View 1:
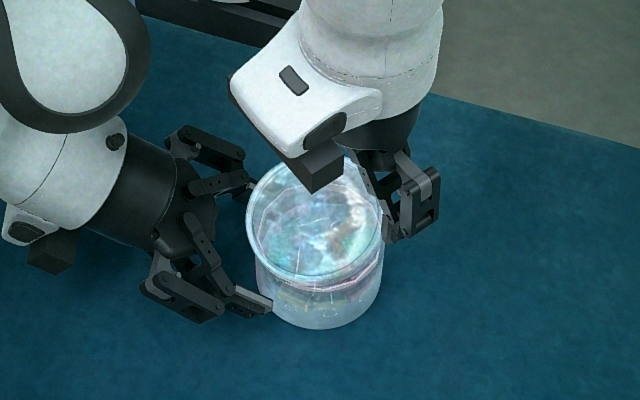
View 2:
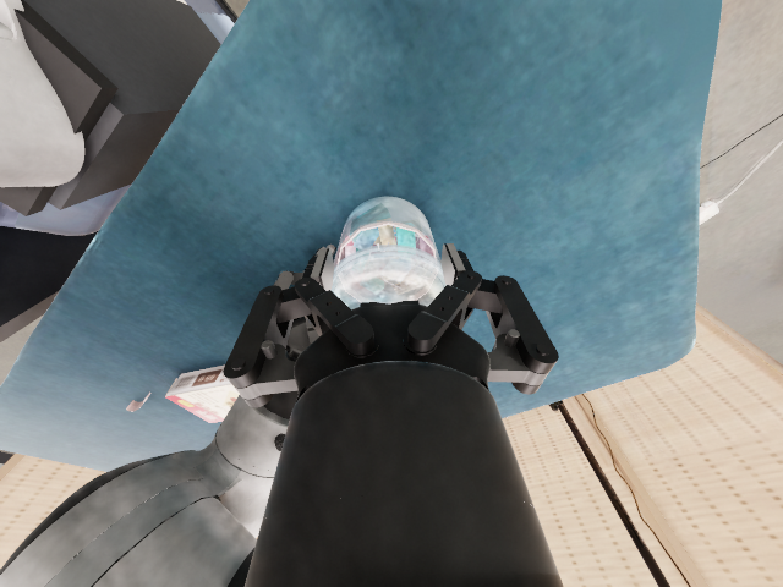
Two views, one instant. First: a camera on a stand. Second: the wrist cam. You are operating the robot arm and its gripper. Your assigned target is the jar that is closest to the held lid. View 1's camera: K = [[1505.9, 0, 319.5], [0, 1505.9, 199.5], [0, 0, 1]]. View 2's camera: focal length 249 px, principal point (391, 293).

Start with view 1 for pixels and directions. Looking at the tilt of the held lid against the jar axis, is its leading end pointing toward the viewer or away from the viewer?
away
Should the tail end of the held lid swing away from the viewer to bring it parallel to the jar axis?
yes
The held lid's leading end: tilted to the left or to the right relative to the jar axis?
right
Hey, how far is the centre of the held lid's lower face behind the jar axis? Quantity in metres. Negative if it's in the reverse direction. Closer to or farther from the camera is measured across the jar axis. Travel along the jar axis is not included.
-0.003
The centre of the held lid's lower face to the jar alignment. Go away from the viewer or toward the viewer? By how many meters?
away, 0.003 m
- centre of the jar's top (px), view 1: (319, 234)
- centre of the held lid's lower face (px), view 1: (317, 221)
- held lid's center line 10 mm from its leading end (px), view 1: (315, 216)
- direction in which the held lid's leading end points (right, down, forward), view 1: [0.13, 0.39, 0.91]
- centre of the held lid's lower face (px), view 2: (388, 290)
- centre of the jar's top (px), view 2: (387, 271)
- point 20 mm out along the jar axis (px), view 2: (387, 285)
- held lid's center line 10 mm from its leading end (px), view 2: (389, 300)
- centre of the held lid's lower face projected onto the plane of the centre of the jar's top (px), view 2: (388, 275)
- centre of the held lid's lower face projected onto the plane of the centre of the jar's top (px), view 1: (316, 237)
